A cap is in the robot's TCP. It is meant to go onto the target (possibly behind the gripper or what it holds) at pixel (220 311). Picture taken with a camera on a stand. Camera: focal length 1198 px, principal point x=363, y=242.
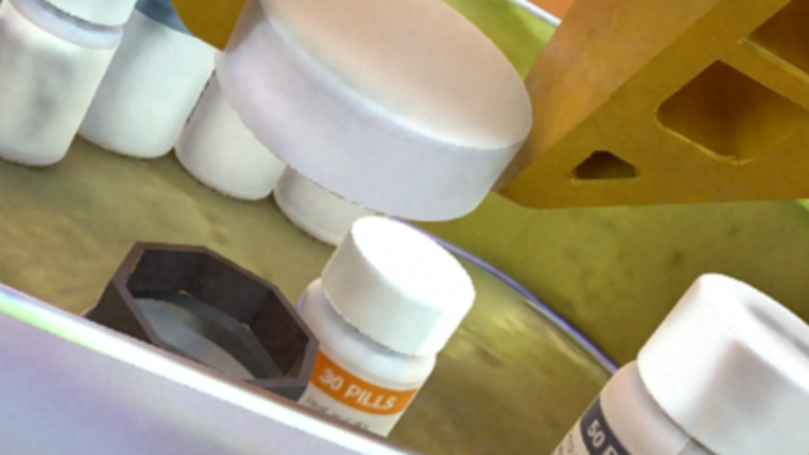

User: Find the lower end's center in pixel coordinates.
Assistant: x=353, y=117

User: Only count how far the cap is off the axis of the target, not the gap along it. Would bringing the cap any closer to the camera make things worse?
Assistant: Yes

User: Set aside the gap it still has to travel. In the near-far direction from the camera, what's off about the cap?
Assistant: It's too near the camera.

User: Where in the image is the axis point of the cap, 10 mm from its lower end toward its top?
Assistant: x=397, y=44

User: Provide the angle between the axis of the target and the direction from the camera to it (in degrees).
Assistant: 60°

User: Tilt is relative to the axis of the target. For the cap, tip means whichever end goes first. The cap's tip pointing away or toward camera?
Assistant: away

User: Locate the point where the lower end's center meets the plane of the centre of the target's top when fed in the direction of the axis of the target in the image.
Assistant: x=230, y=323
